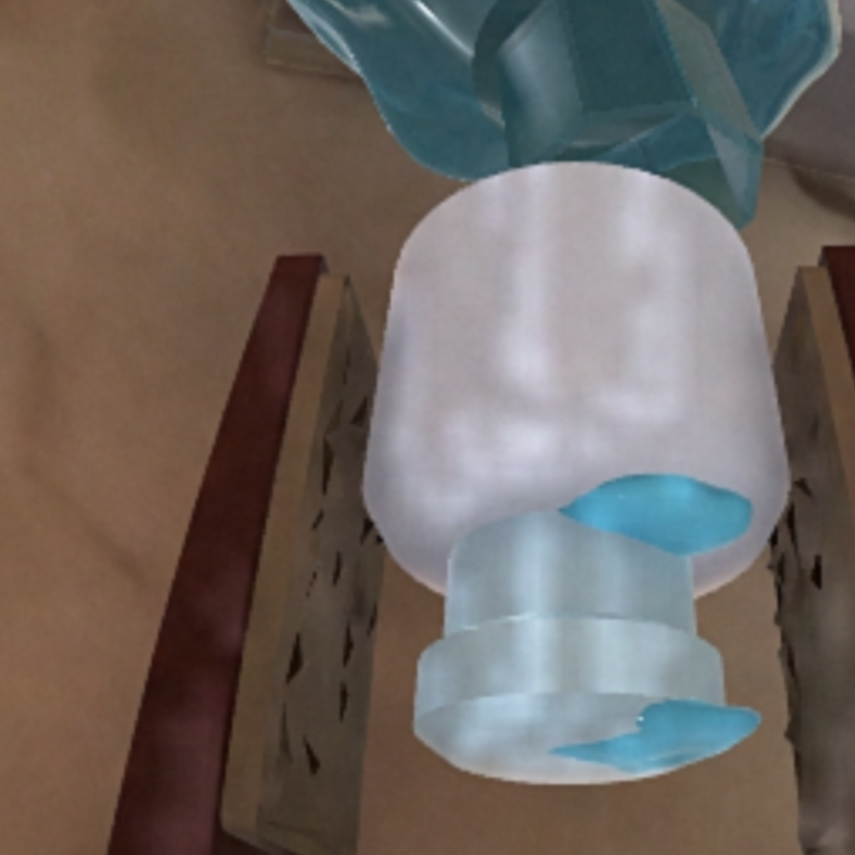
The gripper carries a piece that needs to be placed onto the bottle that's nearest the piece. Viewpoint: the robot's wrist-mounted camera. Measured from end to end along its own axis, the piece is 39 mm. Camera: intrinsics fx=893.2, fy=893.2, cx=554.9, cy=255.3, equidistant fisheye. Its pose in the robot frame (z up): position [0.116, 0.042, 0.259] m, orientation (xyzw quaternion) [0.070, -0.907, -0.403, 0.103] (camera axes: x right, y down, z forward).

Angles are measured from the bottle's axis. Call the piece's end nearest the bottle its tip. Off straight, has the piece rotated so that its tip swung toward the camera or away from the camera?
Away from the camera
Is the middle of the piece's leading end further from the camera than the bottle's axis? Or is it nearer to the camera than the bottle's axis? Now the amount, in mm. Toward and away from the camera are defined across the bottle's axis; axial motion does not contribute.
2 mm nearer
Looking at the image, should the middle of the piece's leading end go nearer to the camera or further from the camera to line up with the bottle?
Further
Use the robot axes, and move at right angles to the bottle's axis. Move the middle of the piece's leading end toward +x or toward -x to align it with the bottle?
-x
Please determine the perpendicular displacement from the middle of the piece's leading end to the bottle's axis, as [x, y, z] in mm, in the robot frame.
[-8.1, -1.3, 0.0]
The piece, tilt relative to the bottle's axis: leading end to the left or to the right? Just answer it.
Right
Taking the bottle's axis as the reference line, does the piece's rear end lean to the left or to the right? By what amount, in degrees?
6.7° left
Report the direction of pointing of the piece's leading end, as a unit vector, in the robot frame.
[-0.15, 0.05, -0.99]
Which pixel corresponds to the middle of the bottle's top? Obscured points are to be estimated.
(640, 201)
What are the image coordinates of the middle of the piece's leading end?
(574, 304)
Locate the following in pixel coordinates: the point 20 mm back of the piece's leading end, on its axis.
(576, 509)
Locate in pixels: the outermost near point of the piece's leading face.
(536, 164)
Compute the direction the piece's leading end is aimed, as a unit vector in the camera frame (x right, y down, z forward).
[0.00, -0.70, 0.72]
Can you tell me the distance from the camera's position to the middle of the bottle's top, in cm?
8.6 cm
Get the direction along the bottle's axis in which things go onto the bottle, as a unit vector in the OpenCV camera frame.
[-0.13, -0.75, 0.65]
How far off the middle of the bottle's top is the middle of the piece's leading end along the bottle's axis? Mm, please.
12 mm
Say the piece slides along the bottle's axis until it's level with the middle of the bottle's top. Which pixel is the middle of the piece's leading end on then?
(555, 205)
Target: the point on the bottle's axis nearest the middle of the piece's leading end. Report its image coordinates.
(666, 298)
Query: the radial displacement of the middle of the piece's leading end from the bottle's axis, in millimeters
8
